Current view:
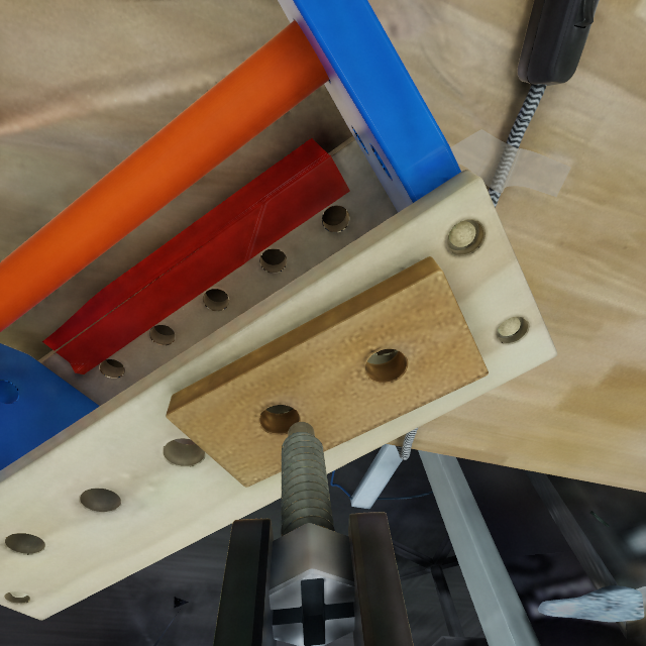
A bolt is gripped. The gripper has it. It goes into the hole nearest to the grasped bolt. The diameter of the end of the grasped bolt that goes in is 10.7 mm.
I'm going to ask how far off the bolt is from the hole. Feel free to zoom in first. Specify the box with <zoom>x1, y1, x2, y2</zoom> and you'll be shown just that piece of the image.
<zoom>180, 310, 460, 590</zoom>
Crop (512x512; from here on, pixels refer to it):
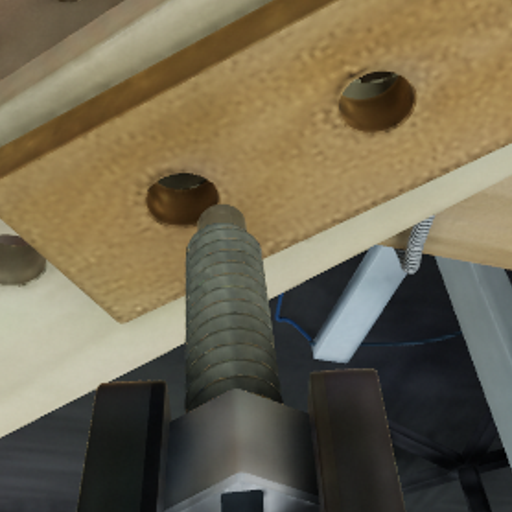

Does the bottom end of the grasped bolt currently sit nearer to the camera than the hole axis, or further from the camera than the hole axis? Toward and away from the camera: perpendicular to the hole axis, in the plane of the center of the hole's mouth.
nearer

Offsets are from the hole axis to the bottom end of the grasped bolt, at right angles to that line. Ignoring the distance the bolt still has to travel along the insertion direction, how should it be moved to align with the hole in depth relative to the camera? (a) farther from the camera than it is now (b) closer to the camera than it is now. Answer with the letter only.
a

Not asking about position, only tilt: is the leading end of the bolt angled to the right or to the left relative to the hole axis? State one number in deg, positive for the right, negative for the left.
1

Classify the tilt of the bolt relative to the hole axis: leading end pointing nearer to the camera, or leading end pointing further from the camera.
further

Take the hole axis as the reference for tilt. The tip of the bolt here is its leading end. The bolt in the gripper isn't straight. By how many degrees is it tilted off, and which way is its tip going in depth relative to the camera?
11°, tip away from the camera

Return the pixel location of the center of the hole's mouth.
(182, 201)

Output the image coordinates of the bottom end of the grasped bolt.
(221, 222)

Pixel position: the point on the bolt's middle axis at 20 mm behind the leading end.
(227, 314)

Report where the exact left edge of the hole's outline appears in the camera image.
(145, 203)

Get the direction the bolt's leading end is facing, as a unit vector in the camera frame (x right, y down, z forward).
[-0.09, -0.36, 0.93]

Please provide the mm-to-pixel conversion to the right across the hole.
6.0

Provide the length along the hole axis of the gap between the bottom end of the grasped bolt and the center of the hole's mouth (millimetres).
10.7

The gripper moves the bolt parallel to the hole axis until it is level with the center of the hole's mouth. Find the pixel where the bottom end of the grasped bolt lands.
(217, 173)

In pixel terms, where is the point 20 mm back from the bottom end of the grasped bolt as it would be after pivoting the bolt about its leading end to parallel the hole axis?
(230, 336)
